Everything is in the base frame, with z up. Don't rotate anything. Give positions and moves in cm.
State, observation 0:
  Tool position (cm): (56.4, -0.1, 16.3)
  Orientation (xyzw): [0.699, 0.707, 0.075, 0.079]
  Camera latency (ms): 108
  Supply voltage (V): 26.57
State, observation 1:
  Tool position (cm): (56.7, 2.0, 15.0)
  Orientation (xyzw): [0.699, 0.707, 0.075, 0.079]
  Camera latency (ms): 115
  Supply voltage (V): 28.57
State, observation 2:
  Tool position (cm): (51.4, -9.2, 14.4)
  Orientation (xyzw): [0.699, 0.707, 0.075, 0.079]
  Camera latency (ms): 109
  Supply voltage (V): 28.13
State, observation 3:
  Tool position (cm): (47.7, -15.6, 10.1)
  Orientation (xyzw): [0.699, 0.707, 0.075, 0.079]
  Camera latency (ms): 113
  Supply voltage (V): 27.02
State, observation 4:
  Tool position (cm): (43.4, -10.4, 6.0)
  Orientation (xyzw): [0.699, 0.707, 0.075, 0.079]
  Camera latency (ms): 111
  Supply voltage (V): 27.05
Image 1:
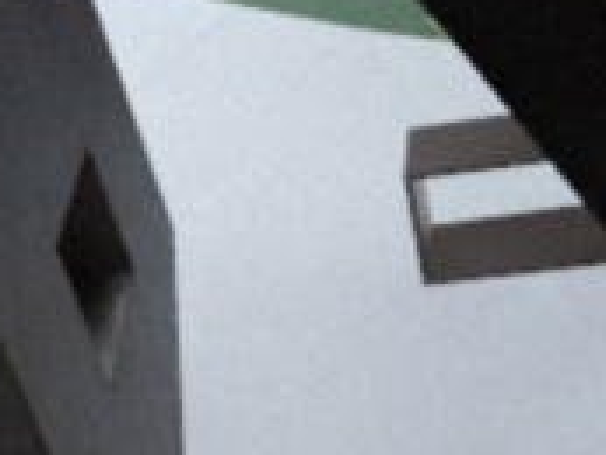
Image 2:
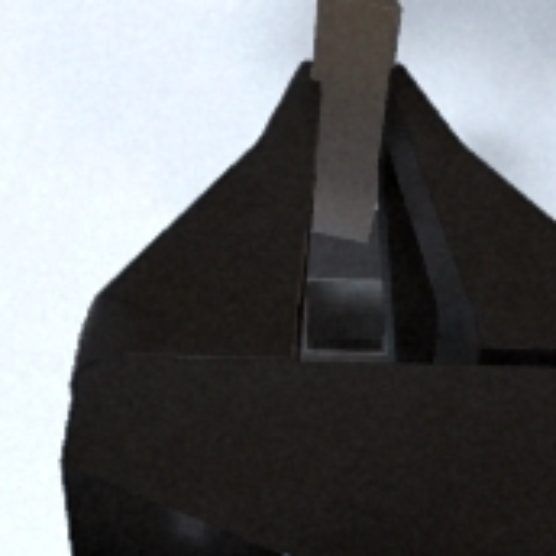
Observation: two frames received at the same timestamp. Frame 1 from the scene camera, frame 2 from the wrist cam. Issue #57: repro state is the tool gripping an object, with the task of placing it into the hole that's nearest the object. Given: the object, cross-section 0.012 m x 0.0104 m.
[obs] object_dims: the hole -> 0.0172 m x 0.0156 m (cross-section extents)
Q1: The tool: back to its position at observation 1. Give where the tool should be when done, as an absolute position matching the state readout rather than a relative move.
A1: (56.7, 2.0, 15.0)
